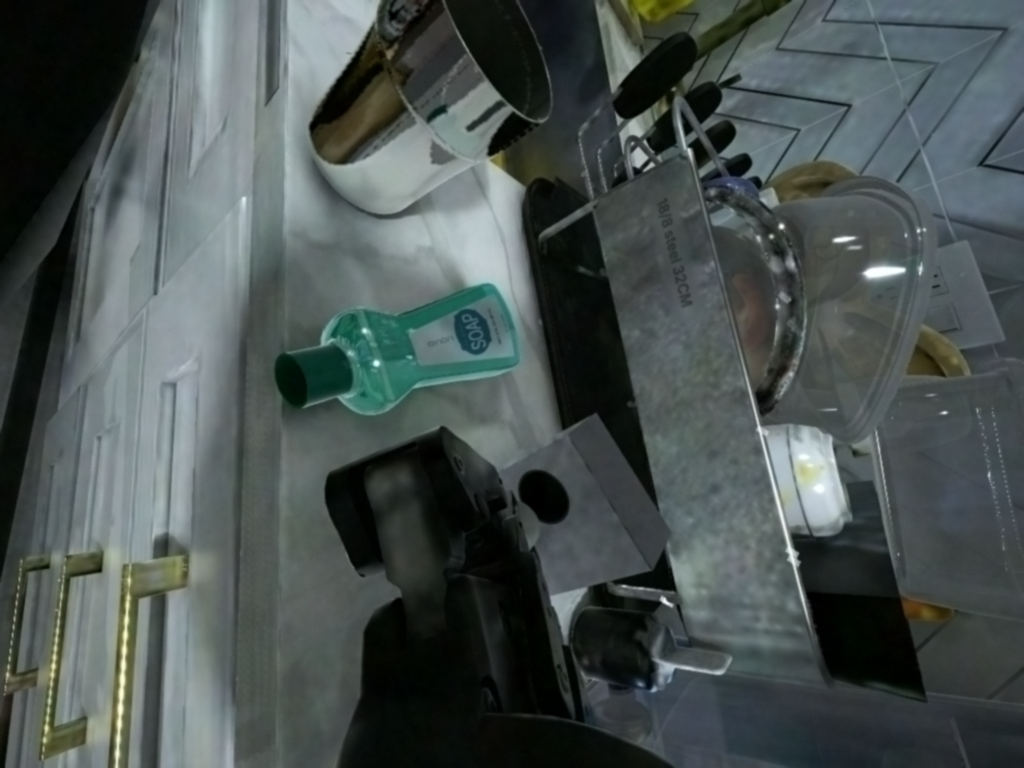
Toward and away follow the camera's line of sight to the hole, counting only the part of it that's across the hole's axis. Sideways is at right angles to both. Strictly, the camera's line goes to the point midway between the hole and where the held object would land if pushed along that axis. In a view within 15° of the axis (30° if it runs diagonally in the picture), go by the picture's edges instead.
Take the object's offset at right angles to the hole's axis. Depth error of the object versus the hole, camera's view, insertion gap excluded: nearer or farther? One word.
farther
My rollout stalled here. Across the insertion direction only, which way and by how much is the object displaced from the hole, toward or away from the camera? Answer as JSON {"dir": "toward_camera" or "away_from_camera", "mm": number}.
{"dir": "away_from_camera", "mm": 10.5}
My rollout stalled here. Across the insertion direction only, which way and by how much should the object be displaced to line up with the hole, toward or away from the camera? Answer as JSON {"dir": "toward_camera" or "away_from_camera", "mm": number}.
{"dir": "toward_camera", "mm": 10.5}
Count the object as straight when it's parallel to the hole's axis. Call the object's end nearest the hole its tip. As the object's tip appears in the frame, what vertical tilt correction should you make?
Tip tilted down
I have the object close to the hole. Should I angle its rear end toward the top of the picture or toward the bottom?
Top
